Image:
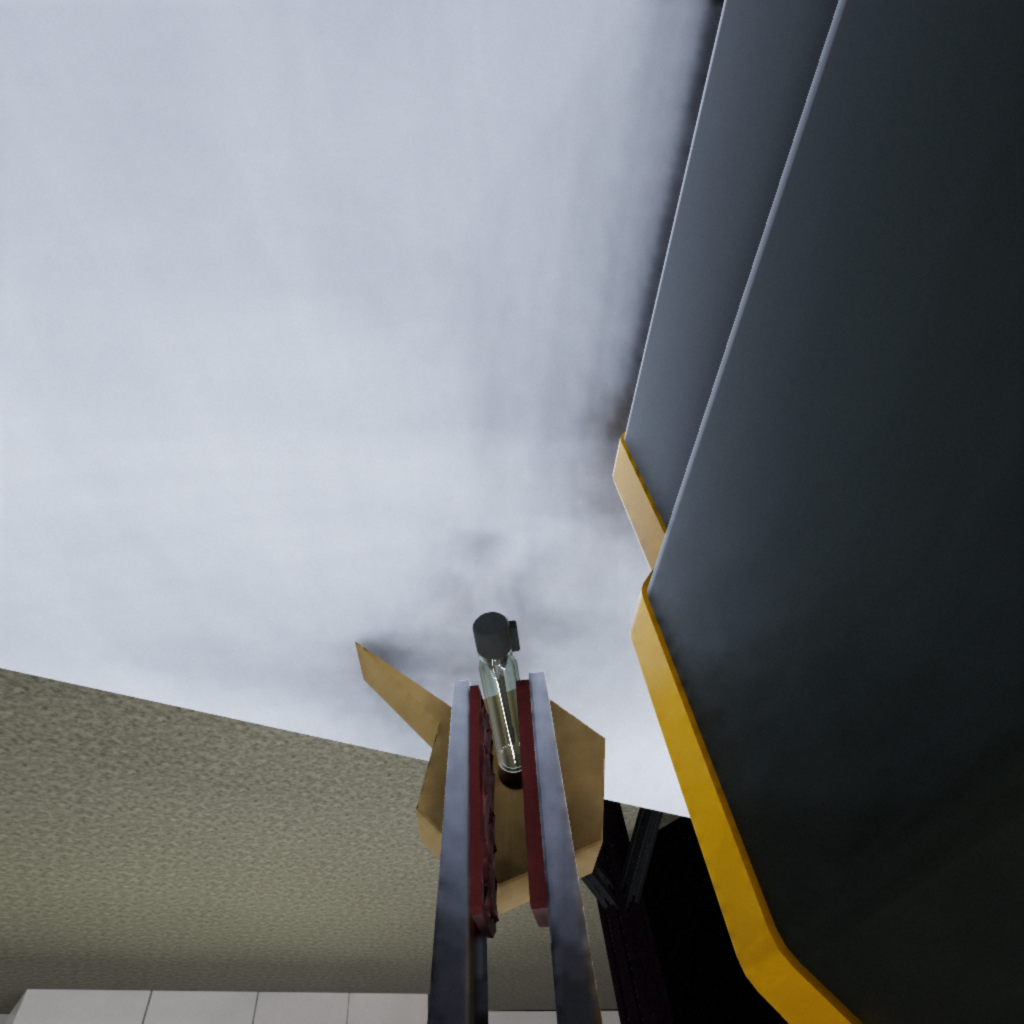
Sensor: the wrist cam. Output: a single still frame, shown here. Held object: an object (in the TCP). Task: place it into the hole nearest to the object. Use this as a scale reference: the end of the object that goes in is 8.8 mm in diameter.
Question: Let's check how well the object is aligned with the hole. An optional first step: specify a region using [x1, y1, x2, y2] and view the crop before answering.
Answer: [450, 640, 630, 820]
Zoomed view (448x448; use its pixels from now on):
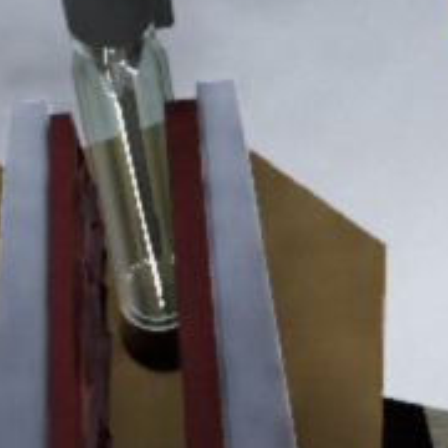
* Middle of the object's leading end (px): (160, 294)
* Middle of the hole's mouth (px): (163, 326)
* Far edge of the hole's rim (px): (167, 282)
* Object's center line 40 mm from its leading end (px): (111, 20)
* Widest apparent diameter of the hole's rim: 92 px
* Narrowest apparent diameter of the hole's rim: 89 px
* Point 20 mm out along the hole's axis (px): (171, 230)
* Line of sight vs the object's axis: 34°
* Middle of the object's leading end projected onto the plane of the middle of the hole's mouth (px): (157, 330)
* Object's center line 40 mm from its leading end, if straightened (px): (177, 66)
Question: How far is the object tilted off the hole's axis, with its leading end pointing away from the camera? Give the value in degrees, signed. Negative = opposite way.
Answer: -7
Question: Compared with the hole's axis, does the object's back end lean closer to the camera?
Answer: No
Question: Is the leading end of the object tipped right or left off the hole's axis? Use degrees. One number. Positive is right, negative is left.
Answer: 9
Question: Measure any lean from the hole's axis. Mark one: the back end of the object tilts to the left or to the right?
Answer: left
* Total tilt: 11°
